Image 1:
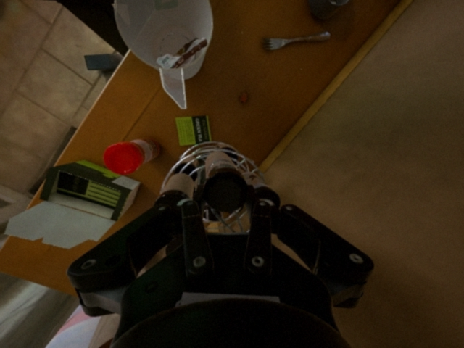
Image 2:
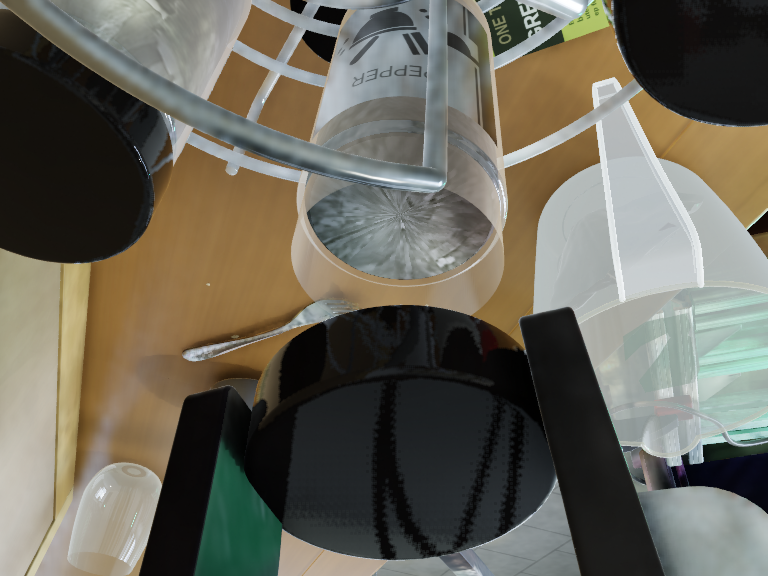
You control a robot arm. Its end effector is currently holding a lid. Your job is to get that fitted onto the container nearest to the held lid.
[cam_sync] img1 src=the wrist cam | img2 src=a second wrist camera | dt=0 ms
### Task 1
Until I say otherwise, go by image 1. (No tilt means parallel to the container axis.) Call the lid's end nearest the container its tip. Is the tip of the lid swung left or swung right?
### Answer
It's swung right.

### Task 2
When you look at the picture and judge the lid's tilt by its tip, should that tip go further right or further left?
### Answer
The tip should go further left.

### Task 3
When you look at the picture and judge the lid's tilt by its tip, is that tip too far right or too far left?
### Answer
The tip is too far right.

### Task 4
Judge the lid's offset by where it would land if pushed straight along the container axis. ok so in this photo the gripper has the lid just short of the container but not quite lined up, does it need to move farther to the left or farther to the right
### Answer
farther to the right

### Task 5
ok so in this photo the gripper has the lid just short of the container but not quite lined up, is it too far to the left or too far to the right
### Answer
too far to the left

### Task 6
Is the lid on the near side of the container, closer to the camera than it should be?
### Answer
Yes

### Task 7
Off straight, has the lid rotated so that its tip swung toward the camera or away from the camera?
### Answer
Toward the camera

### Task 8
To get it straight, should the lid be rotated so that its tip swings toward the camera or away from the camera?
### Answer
Away from the camera
